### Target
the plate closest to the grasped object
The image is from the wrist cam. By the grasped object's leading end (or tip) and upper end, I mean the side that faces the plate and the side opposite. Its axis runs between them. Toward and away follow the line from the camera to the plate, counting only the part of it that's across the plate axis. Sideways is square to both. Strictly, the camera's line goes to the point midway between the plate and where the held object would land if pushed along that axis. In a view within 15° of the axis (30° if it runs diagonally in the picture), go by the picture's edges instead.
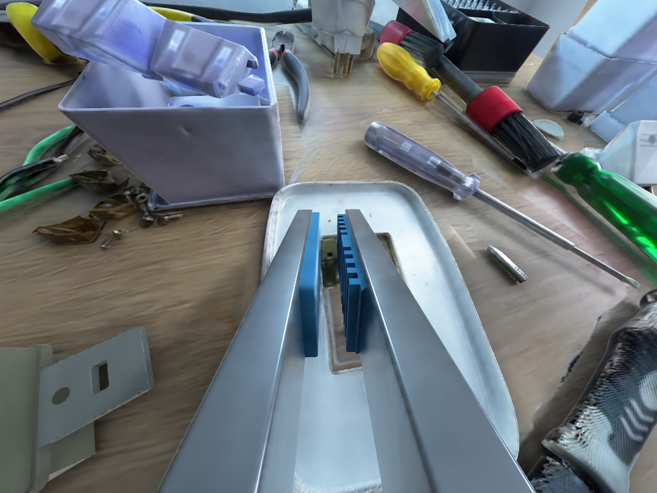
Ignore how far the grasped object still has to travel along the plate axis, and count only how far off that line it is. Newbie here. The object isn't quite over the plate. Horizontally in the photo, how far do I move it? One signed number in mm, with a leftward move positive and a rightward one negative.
-19.9 mm
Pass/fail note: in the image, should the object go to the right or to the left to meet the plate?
To the right
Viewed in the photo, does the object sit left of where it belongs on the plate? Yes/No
Yes
